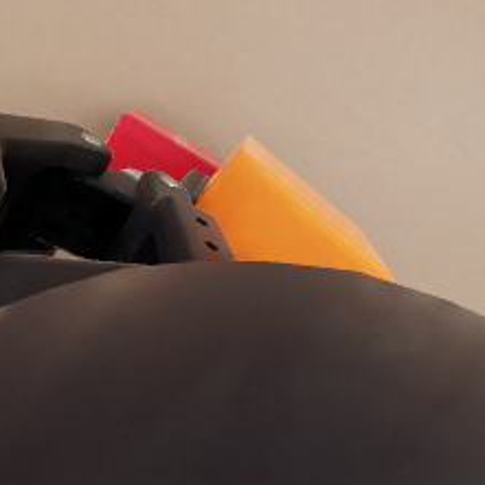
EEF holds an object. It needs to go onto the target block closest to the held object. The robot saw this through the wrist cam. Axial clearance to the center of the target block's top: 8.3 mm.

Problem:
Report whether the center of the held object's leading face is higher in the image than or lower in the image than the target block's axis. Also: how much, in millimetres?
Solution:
Lower, 9.0 mm

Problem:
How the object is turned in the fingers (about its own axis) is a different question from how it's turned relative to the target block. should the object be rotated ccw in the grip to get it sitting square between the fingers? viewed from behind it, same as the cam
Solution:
yes

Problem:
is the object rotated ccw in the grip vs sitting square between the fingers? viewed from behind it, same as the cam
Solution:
no

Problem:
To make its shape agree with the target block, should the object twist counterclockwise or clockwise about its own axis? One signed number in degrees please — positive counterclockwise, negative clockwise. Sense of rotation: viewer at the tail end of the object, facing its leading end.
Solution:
8

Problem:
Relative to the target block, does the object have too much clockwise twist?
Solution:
Yes.

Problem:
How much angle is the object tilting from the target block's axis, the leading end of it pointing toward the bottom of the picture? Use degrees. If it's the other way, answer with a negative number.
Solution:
0

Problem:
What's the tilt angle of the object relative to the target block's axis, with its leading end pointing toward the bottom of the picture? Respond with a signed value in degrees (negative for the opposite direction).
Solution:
0

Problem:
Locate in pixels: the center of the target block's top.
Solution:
(147,208)

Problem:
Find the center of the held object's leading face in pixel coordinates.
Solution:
(257,237)

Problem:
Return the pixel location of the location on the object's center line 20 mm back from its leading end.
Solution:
(256,255)

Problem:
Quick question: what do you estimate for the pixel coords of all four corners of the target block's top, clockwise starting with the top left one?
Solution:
(124,110), (244,183), (171,305), (47,234)

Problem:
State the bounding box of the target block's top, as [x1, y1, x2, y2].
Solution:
[47, 110, 244, 305]

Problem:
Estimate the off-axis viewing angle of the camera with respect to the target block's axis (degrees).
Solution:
12 degrees

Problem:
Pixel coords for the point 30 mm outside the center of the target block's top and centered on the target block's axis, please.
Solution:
(141,230)

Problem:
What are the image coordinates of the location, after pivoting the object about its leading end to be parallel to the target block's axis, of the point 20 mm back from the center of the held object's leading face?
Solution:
(266,255)

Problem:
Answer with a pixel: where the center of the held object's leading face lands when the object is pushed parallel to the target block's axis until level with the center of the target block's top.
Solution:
(253,231)
